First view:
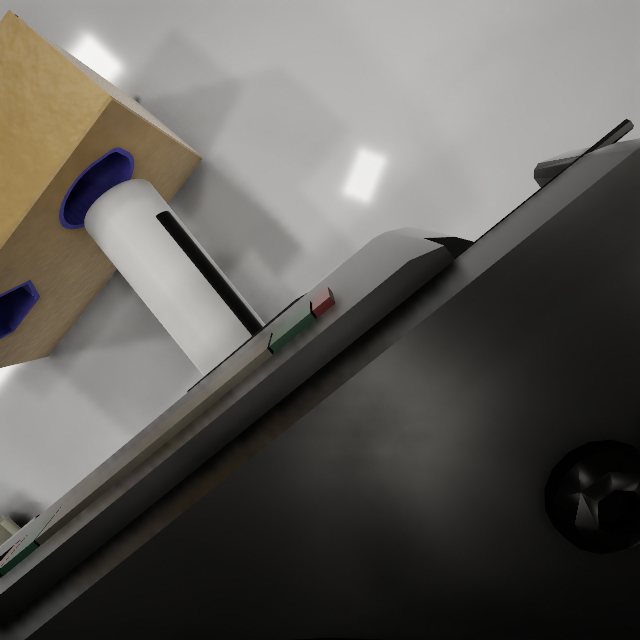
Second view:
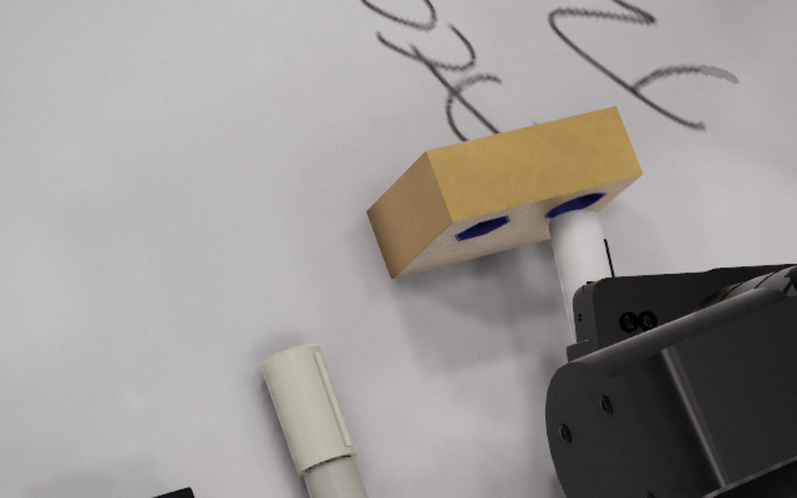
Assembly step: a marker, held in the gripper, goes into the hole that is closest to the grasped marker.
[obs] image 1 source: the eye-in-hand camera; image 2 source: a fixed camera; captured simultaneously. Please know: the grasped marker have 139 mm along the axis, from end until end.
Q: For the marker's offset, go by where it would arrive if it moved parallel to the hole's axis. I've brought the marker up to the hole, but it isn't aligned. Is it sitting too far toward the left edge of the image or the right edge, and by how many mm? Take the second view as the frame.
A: The left edge, 2.2 mm
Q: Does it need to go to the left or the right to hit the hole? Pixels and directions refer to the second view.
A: right
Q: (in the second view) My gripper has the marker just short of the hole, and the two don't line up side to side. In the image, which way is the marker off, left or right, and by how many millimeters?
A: Left, 2.2 mm
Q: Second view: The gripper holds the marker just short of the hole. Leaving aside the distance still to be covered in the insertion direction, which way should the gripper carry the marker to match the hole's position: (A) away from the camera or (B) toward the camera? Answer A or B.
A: B
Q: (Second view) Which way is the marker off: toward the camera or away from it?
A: Away from the camera, 2.8 mm.
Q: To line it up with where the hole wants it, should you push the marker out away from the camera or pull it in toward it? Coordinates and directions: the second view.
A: Pull in
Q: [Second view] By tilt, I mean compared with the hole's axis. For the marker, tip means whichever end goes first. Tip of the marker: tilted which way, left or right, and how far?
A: 8° to the right
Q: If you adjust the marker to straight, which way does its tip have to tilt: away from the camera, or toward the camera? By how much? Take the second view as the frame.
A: Toward the camera, 6 degrees
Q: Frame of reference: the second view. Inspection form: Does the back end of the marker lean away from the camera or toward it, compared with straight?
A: The back end leans 6° toward the camera.
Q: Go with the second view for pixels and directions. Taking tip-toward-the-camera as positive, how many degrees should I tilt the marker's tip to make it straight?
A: 6 degrees
